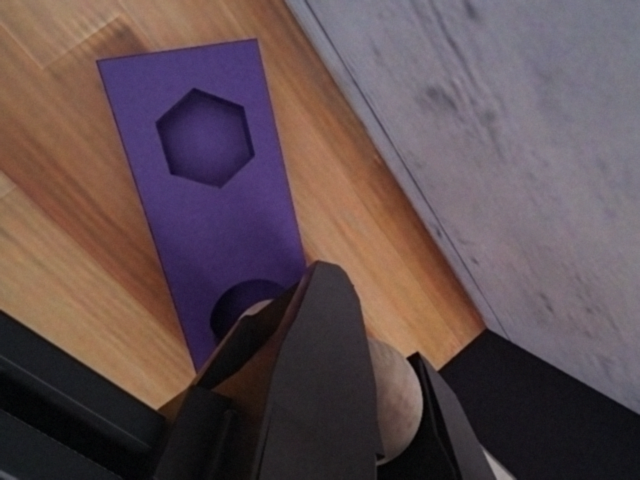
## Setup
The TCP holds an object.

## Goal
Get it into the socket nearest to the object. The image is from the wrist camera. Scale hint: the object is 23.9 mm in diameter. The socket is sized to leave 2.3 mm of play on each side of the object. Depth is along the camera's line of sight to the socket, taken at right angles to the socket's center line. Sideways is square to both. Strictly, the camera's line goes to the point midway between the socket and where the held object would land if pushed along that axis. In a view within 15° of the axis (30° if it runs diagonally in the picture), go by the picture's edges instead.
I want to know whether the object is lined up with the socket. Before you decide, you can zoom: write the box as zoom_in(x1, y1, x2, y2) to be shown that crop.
zoom_in(140, 160, 460, 480)
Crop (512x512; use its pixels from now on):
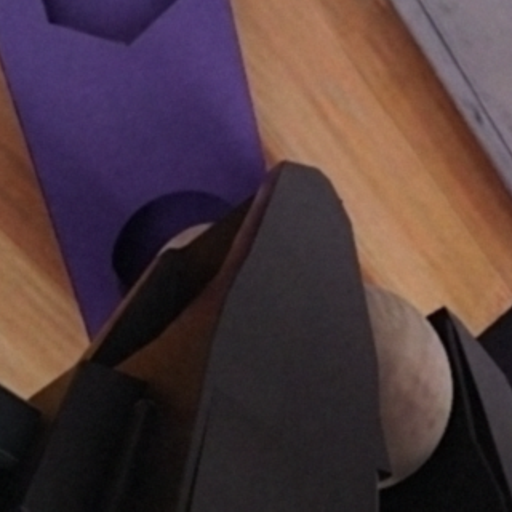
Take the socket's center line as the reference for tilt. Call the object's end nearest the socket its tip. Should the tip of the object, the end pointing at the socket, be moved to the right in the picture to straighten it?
Yes
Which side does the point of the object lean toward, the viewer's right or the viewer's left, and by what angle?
The viewer's left, 10°
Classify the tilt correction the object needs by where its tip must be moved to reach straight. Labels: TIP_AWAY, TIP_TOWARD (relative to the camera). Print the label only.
TIP_TOWARD
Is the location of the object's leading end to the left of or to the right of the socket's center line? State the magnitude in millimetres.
1.9 mm right
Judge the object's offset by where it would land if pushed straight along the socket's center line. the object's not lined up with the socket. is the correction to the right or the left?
to the left
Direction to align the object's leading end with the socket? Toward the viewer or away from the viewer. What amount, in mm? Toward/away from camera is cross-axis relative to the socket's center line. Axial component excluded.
0.5 mm away
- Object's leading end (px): [210, 290]
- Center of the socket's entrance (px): [184, 258]
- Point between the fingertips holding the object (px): [332, 294]
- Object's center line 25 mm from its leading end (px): [264, 324]
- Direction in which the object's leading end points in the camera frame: [-0.41, 0.04, 0.91]
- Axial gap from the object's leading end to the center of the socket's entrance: 18.1 mm
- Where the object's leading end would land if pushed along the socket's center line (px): [192, 252]
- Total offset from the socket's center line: 1.9 mm
